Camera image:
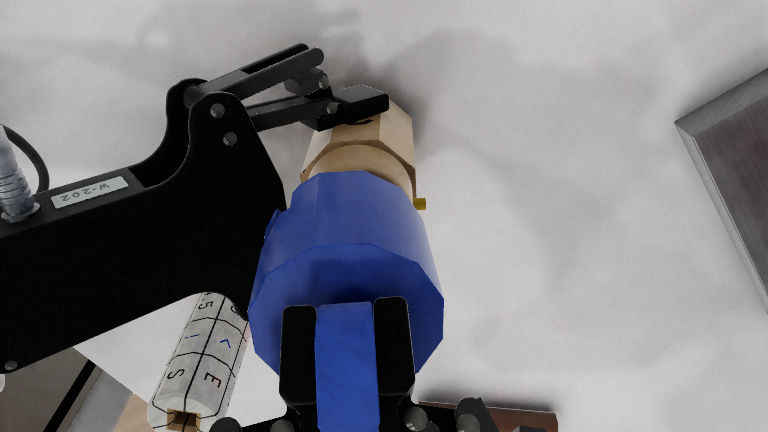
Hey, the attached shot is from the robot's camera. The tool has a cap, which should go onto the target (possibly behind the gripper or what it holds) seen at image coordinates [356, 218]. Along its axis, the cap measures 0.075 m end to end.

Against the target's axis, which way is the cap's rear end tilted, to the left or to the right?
Right
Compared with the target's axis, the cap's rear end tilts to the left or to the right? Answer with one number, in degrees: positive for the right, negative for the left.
4
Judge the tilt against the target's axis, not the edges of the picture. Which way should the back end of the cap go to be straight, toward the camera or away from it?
Away from the camera, by 3°.
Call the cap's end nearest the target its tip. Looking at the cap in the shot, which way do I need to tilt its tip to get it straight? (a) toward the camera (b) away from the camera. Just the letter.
a
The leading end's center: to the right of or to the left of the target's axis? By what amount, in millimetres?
2.6 mm left
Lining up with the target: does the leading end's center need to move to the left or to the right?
Right
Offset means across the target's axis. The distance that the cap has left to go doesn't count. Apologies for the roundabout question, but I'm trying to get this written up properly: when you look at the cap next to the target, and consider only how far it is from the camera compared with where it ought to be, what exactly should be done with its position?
Move it farther from the camera
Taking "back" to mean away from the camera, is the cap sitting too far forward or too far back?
too far forward
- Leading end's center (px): [346, 240]
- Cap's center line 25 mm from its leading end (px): [347, 288]
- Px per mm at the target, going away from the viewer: 2.5
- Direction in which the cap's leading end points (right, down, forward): [-0.07, -0.48, 0.87]
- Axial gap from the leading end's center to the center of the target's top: 16.6 mm
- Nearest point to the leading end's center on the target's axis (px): [354, 246]
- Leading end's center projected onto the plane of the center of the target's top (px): [349, 213]
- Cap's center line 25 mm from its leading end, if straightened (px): [340, 291]
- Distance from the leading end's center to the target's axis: 3.1 mm
